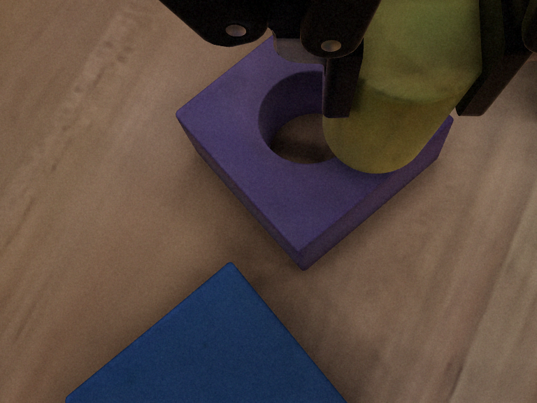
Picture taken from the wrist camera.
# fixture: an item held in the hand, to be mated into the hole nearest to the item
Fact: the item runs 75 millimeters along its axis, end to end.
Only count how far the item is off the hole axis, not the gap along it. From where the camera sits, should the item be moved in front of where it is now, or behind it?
behind
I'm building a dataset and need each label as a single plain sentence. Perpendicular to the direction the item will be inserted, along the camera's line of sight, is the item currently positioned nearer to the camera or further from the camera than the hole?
It is positioned nearer to the camera.
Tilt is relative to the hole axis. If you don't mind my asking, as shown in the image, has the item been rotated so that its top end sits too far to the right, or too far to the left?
Its top end sits 4° too far to the right.
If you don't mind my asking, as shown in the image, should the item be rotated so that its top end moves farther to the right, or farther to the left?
Its top end should move 4° farther to the left.
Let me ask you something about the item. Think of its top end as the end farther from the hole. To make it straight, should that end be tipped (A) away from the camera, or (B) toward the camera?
A
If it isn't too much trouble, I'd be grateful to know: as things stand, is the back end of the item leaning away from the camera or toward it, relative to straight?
Toward
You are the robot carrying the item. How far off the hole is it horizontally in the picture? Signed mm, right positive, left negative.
+24 mm
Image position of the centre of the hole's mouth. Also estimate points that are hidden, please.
(309, 115)
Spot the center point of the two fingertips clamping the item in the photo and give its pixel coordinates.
(400, 84)
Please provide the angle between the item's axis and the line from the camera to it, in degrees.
19 degrees
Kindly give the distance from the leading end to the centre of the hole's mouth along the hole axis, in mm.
5 mm
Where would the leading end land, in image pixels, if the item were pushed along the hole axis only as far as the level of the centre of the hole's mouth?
(374, 128)
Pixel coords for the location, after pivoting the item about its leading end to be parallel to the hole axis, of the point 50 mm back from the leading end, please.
(384, 44)
